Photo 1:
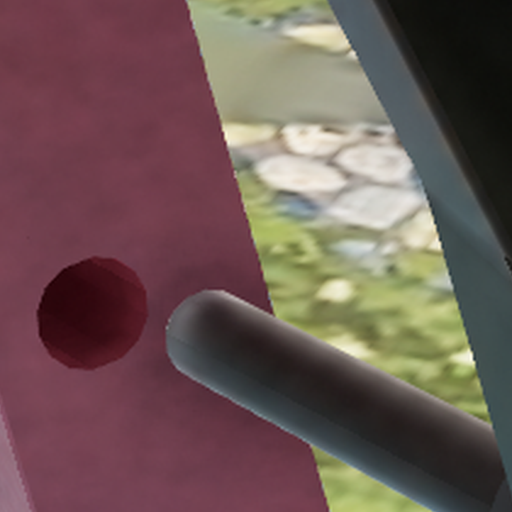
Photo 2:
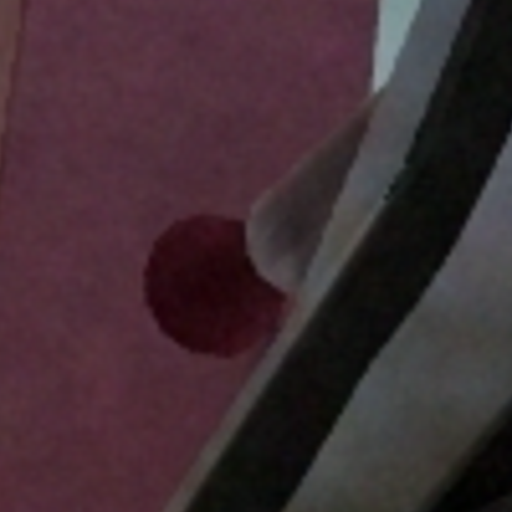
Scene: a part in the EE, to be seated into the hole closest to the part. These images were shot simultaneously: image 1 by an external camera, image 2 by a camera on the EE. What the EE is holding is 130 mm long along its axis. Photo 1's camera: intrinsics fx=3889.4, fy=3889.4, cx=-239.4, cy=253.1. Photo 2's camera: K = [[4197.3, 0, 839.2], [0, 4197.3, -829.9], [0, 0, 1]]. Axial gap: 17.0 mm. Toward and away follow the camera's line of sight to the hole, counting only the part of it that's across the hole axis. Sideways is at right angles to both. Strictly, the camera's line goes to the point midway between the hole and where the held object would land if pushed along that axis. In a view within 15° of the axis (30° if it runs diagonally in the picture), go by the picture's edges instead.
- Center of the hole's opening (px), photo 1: (92, 313)
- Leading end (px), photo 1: (198, 329)
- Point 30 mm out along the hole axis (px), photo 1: (271, 417)
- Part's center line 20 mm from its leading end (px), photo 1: (333, 405)
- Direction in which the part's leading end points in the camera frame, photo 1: [-0.33, -0.22, 0.92]
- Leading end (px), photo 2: (291, 245)
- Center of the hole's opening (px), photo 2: (214, 284)
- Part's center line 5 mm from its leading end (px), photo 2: (323, 219)
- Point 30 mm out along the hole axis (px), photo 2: (409, 138)
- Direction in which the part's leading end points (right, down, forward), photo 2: [-0.45, 0.48, 0.75]
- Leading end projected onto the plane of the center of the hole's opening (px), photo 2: (186, 323)
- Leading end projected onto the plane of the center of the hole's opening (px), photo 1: (101, 275)
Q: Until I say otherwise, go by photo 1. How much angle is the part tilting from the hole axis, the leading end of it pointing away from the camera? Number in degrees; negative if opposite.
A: -1.1
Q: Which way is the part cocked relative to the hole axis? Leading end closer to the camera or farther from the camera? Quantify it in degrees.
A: 1.1° closer
